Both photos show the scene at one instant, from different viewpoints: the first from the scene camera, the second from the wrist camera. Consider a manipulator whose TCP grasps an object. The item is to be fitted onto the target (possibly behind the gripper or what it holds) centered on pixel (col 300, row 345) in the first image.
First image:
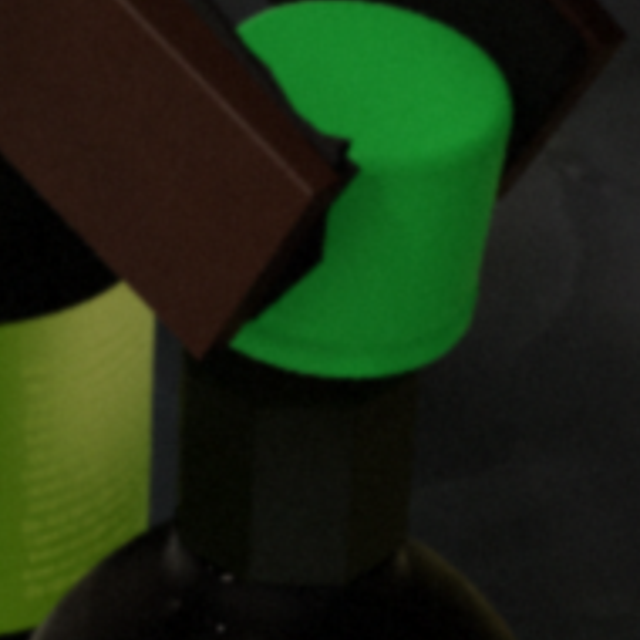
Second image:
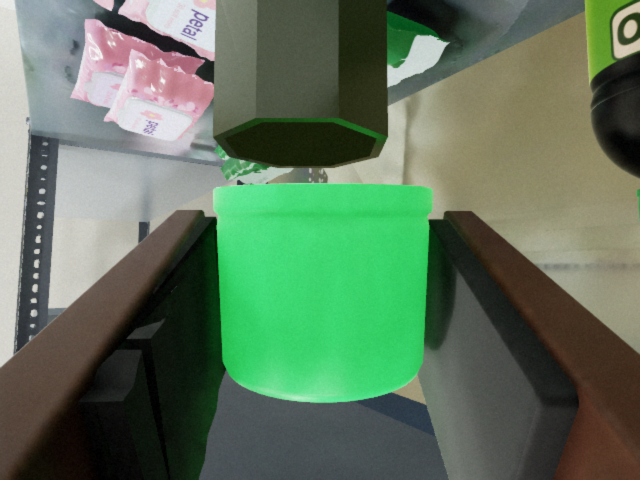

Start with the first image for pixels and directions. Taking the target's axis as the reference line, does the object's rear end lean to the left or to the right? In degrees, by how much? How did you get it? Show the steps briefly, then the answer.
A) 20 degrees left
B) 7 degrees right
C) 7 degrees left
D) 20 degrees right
Leading end at (321, 283)
20 mm back along its center line: (356, 118)
If it were straight, that would be at (333, 106)
The difference has a component of 23.8 px to the right
At about 10.51 px/mm, that's 23.8 / 10.51 = 2.3 mm
Its rear end leans asin(2.3 / 20) = 7° that way, so its leading end points to the left
So: B
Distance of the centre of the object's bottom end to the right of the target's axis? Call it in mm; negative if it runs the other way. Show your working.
Leading end at (321, 283), target at (300, 345)
Gap along the axis ≈ 6.0 mm
Pushed straight on, it lands at (317, 333)
Its miss has a component of 16.9 px to the right
Scale that way ≈ 10.02 px/mm
Offset = 16.9 / 10.02 = 1.7 mm
So: 1.7
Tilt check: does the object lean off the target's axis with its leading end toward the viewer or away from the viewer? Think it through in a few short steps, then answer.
If it were straight, the object would be seen about 59° from end-on
It's seen about 54° from end-on
Its rear end leans 59 - 54 = 5° toward the viewer, so its leading end points away from the viewer
So: away
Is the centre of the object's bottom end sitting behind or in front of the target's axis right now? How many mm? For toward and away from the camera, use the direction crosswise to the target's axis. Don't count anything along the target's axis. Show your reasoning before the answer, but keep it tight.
The first image: leading end at (321, 283), target at (300, 345)
The second image: leading end at (322, 189), target at (302, 148)
Let g be the gap along the axis, d the offset away from the first image's camera, and s the offset to the right in the first image
s ≈ 1.7 mm
In the first image it looks 6.3 mm out along the axis: 0.85 g + 0.53 d = 6.3
In the second image it looks 5.6 mm out along the axis: 0.96 g - 0.19 d + 0.21 s = 5.6
Solving: g = 5.9 mm, d = 2.4 mm
So: behind, 2.4 mm
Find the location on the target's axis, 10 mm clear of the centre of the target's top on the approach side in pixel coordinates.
(305, 259)
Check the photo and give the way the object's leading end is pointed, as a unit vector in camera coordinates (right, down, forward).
[-0.07, 0.77, 0.64]
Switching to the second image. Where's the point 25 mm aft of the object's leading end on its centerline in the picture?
(322, 360)
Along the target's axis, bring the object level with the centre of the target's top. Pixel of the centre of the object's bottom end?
(322, 148)
